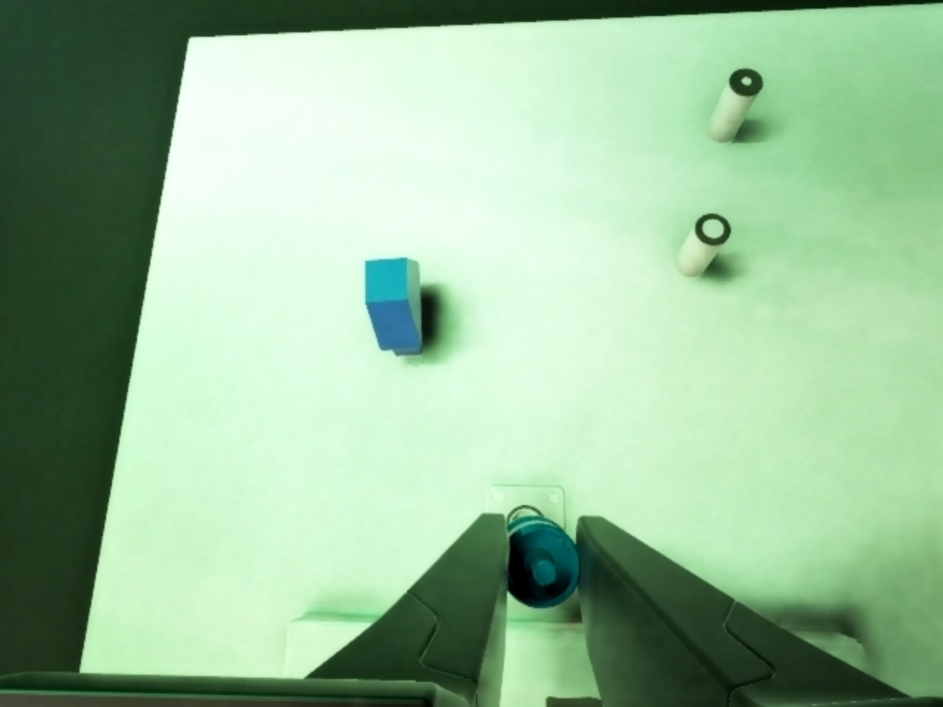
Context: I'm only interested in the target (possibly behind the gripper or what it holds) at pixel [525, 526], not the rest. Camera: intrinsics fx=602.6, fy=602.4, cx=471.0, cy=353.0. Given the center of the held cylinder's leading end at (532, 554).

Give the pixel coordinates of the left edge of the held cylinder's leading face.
(493, 554)
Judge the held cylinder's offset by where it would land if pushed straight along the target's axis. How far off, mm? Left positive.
-1.2 mm
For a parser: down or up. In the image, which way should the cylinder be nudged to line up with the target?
up
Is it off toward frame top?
No
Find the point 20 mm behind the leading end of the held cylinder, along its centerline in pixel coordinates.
(543, 570)
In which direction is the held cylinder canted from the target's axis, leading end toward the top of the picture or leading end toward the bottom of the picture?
Up
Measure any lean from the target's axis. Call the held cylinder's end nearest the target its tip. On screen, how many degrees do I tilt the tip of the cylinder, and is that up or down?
4°, down
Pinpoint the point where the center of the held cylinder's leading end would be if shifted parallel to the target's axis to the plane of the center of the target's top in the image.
(532, 552)
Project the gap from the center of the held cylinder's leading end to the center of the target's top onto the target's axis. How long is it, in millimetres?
Can't tell exactly when looking along the axis: probably 0 to 9 mm. A look from the side would settle it.
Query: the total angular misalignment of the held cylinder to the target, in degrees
5°
